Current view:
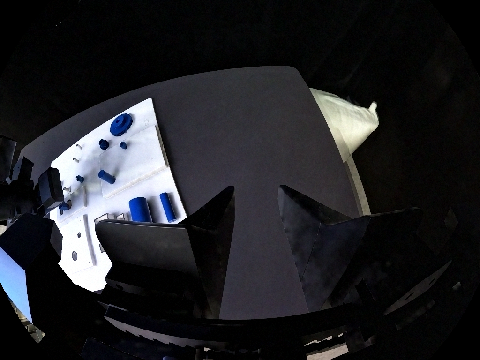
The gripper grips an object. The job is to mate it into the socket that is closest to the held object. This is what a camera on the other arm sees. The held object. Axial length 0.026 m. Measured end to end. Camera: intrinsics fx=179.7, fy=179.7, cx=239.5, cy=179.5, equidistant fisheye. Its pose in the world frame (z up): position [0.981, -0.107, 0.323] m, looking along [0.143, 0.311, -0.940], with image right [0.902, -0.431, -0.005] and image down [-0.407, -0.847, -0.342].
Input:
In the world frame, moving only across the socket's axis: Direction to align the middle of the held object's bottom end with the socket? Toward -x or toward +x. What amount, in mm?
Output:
Unclear from this view: probably between 4.0 mm -x and 12.0 mm +x. A closer look or another angle would help.
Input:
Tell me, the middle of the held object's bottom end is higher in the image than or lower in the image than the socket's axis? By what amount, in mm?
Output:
Hard to tell from this view: probably between 4.0 mm lower and 14.0 mm lower. I'd look again from closer, or from another side.
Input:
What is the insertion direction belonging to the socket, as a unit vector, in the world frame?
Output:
[0.00, 0.00, -1.00]
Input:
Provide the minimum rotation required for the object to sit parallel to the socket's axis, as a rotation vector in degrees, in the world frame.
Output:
[-7, -1, 0]
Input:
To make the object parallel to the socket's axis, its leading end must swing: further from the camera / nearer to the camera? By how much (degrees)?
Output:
Hard to tell from this view: somewhere between 16° nearer and 28° further. I'd look again from closer, or from another side.
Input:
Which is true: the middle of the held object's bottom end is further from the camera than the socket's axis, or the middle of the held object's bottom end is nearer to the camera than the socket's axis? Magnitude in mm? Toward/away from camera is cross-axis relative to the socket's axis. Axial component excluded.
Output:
Can't tell exactly from this view: somewhere between 13.0 mm nearer and 6.0 mm further. A closer look or another angle would help.
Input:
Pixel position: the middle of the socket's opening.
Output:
x=69, y=204
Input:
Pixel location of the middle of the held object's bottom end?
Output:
x=67, y=206
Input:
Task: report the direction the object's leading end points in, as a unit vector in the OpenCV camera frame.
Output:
[-0.06, 0.24, 0.97]
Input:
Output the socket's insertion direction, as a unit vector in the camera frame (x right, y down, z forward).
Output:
[0.01, 0.34, 0.94]
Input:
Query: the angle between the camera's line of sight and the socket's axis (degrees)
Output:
55
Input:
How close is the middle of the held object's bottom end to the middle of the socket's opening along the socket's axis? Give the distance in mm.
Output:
Hard to tell at this size: probably 0 to 30 mm. A closer look would settle it.
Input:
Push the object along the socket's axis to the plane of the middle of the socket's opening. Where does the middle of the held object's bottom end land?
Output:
x=68, y=206
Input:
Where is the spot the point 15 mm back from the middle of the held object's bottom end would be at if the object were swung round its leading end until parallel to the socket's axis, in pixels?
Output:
x=62, y=204
